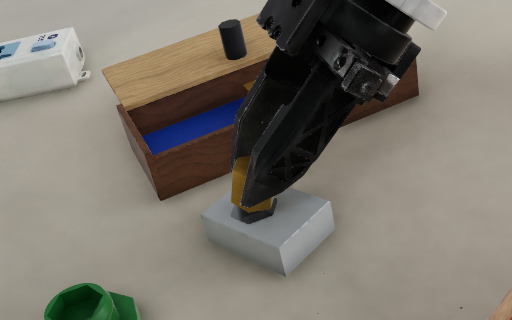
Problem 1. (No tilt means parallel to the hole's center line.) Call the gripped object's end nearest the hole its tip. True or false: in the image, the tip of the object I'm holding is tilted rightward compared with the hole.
False

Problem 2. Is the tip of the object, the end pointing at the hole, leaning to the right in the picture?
No

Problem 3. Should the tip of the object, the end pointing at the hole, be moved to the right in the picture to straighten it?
Yes
